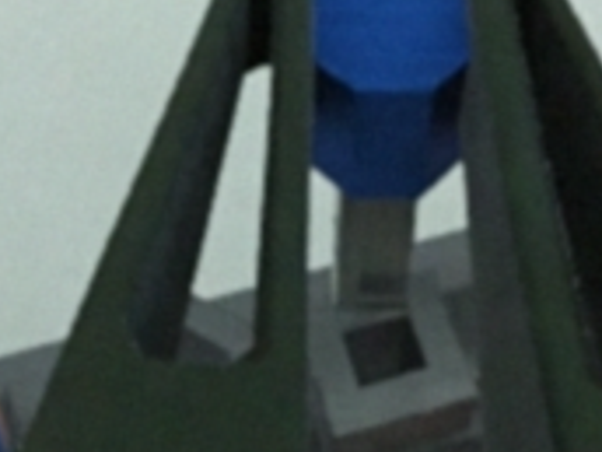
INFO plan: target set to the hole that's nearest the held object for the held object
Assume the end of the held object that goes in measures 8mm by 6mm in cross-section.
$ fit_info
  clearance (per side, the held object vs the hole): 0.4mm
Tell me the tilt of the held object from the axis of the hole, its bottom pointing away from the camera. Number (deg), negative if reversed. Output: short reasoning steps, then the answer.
Bottom at (369, 287)
30 mm back along its center line: (380, 107)
If it were straight, that would be at (388, 154)
The difference has a component of 46.7 px away from the camera
At about 9.37 px/mm, that's 46.7 / 9.37 = 5.0 mm
Its back end leans asin(5.0 / 30) = 10° that way, so its bottom points towards the camera
Final answer: -10
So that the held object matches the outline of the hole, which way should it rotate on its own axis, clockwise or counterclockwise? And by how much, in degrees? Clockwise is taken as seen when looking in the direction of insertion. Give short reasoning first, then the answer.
Across its bottom, its midline runs from (333, 287) to (405, 287)
Matched to the hole, that would run from (335, 296) to (403, 278)
So it's rolled about 16° clockwise
Final answer: Counterclockwise, 16 degrees
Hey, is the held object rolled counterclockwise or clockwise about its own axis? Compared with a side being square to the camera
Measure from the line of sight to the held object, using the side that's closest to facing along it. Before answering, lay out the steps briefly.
Across its bottom, its midline runs from (333, 287) to (405, 287)
Square to the camera, that would run from (333, 283) to (405, 291)
So it's rolled about 7° counterclockwise
Final answer: Counterclockwise
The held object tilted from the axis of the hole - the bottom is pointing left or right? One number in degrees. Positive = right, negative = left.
3
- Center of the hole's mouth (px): (384, 349)
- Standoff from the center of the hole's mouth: 15.4 mm
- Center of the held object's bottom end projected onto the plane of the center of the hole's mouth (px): (361, 341)
